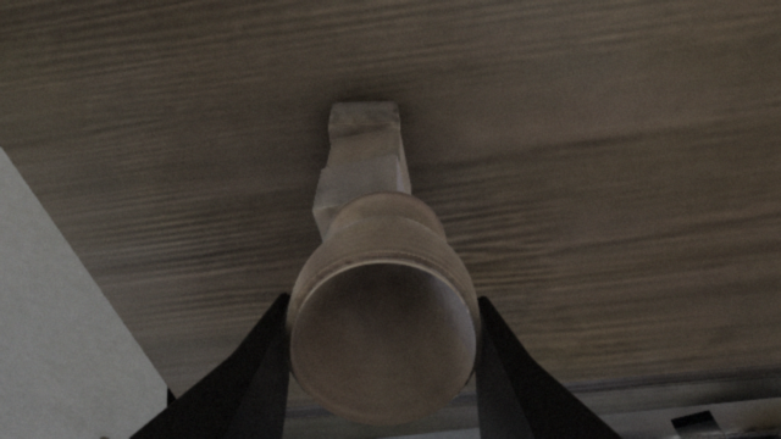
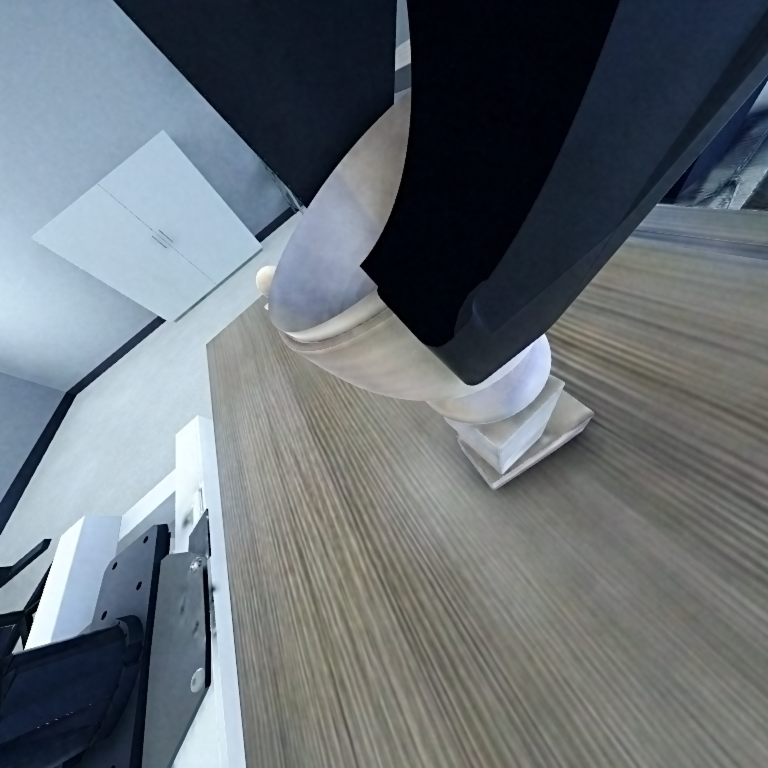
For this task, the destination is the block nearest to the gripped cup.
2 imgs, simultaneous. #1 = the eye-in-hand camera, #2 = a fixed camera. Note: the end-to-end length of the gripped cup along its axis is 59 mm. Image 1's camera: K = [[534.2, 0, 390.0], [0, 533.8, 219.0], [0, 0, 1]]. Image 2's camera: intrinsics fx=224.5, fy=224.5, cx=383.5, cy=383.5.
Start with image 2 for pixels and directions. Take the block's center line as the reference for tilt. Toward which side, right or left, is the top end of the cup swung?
left
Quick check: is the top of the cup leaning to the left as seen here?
Yes.
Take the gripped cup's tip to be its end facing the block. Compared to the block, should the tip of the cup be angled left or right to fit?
Left.
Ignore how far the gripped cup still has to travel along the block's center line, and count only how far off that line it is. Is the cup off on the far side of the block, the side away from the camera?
Yes
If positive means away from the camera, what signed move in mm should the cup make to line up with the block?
-6 mm
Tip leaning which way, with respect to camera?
Away from the camera.
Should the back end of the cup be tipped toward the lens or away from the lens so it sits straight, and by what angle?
Away from the lens, 7°
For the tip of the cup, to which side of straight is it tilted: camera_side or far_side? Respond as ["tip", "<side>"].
["tip", "far_side"]
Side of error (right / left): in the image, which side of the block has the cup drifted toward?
Left
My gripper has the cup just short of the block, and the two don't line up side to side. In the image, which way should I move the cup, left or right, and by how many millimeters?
Right, 4 mm
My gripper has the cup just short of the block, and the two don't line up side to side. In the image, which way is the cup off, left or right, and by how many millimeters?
Left, 4 mm
